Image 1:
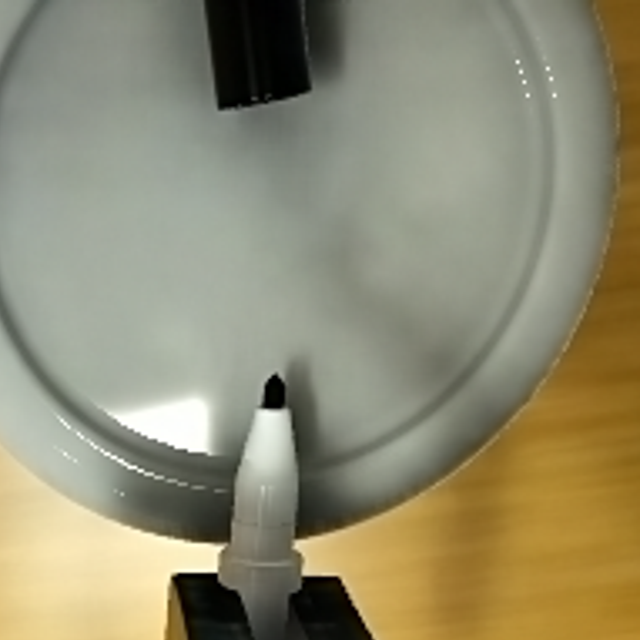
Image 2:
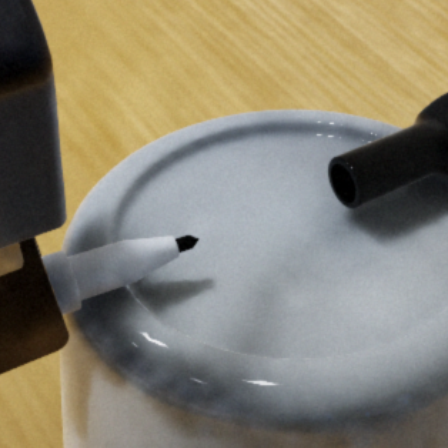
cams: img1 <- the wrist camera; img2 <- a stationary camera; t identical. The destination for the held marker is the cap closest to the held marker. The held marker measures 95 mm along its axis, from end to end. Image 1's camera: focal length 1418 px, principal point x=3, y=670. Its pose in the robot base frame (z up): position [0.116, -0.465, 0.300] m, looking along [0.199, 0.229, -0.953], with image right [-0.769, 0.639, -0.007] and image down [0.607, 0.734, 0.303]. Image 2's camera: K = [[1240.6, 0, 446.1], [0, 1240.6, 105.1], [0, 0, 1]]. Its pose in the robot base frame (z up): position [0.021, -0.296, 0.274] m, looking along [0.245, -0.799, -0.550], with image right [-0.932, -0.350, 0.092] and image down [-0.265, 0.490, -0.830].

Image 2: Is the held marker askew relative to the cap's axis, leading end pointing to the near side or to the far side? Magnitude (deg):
Near side, 10 degrees
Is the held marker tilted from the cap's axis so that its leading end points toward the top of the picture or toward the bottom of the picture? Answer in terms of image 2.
Down
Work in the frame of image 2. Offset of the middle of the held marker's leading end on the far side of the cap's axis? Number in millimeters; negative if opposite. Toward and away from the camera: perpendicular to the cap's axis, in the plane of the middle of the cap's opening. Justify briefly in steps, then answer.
Image 2: leading end at x=199, y=238, cap at x=343, y=183
Image 1: leading end at x=275, y=371, cap at x=264, y=102
Let g be the gap along the axis, d the offset away from image 2's camera, and s the offset downward in image 2
s ≈ -0.9 mm
In image 2 it looks 25.4 mm out along the axis: 0.87 g + 0.49 d = 25.4
In image 1 it looks -2.3 mm across the axis (right is positive): -0.83 d + 0.56 s = -2.3
Solving: g = 28.0 mm, d = 2.2 mm
Answer: 2.2
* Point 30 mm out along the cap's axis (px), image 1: x=299, y=388
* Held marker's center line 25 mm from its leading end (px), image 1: x=259, y=585
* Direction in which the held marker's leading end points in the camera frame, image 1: [0.01, -0.93, -0.37]
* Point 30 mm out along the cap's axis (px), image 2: x=194, y=246
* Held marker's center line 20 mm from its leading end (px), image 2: x=78, y=277
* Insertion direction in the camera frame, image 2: [0.76, -0.31, 0.57]
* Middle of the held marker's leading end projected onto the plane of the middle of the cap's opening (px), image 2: x=335, y=181
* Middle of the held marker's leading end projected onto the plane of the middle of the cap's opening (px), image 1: x=242, y=107
